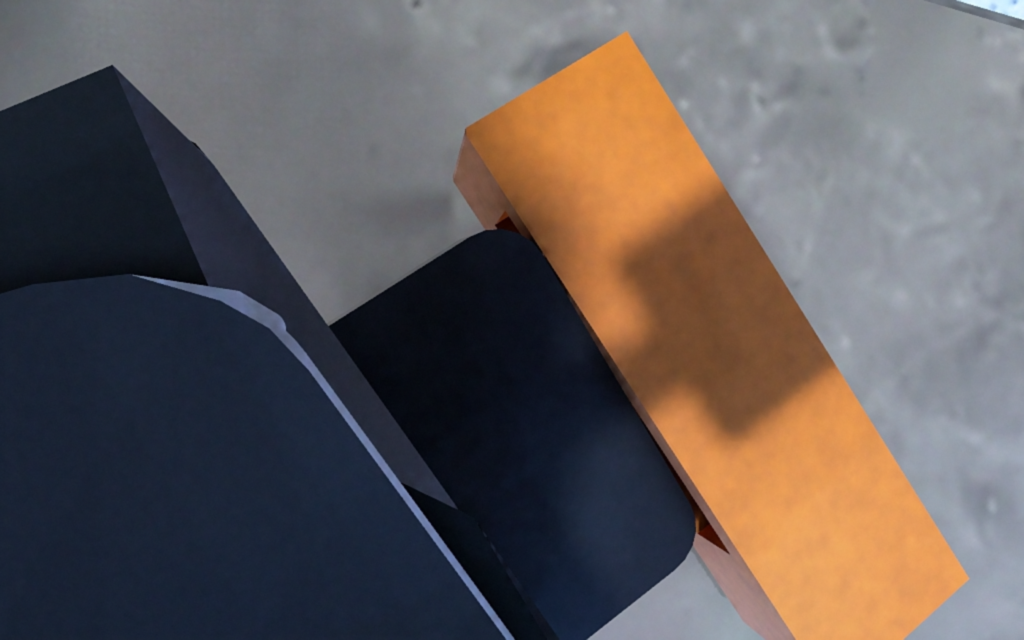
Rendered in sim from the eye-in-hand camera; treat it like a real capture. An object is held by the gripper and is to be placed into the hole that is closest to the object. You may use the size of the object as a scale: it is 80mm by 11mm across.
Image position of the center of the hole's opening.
x=608, y=384
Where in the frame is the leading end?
x=609, y=381
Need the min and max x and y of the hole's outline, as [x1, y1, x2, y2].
[494, 210, 731, 555]
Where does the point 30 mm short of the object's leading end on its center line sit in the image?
x=487, y=467
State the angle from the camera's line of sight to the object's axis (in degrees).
76.7°
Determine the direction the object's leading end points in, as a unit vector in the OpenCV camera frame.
[0.82, -0.55, 0.16]
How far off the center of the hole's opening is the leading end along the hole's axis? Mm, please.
0.4 mm
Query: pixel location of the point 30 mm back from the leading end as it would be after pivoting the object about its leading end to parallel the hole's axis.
x=488, y=468
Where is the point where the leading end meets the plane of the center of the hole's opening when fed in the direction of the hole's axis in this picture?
x=610, y=380
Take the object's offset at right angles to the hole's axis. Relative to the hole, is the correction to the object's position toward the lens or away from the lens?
Away from the lens
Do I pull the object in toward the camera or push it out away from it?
Push it out away from the camera, 3.7 mm.
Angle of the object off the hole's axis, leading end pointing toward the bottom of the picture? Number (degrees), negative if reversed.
0.6
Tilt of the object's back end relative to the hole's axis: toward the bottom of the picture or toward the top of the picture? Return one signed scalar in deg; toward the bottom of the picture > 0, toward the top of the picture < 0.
-0.6
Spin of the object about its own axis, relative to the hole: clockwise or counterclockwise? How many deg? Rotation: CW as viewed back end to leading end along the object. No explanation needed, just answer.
clockwise, 8.6°
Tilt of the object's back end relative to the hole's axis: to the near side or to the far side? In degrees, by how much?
far side, 0.7°
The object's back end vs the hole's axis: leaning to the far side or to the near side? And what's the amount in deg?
far side, 0.7°
